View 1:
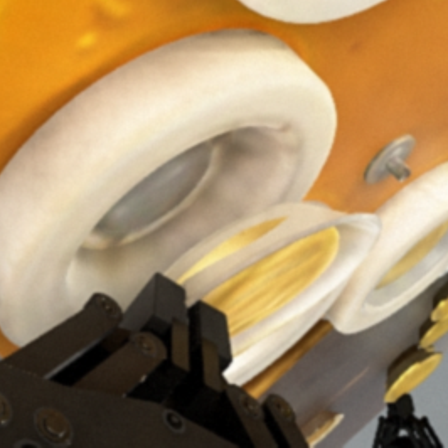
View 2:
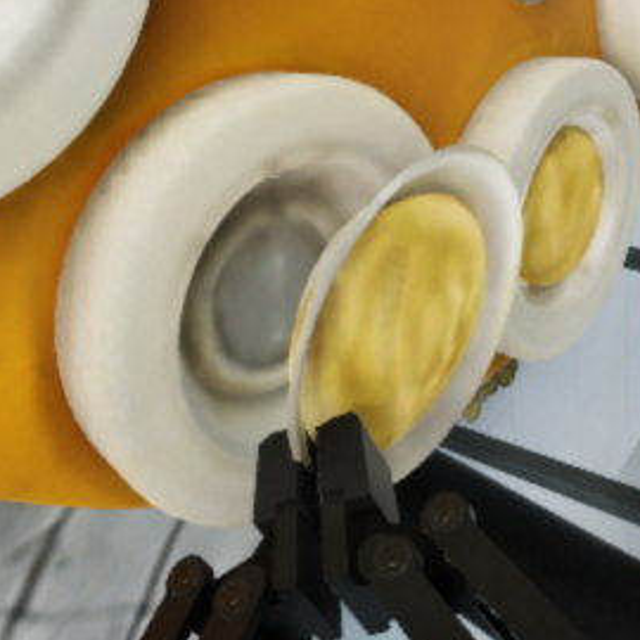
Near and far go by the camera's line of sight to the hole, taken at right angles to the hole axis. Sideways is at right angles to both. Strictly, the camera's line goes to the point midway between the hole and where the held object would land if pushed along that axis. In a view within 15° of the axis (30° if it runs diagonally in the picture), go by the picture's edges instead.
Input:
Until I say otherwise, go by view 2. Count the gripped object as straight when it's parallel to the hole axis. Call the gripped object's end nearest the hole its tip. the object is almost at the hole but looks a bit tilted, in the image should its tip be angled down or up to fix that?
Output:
its tip should be angled down.

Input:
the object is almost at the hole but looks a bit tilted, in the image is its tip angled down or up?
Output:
its tip is angled up.

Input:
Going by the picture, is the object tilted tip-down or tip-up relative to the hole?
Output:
tip-up

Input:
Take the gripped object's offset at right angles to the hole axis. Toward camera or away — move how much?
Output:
2 mm toward the camera.

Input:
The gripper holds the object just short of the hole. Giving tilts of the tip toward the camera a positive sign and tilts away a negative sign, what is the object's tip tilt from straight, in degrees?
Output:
+6°

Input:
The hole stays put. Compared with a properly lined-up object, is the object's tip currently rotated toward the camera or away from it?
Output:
The tip is rotated 6° toward the camera.

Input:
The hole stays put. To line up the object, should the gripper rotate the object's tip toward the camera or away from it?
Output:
Rotate the tip 6° away from the camera.

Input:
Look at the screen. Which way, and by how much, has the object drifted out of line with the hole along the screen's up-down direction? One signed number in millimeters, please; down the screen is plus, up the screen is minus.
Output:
-6 mm

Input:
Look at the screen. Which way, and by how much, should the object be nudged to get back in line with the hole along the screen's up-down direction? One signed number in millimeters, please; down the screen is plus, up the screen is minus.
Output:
+6 mm
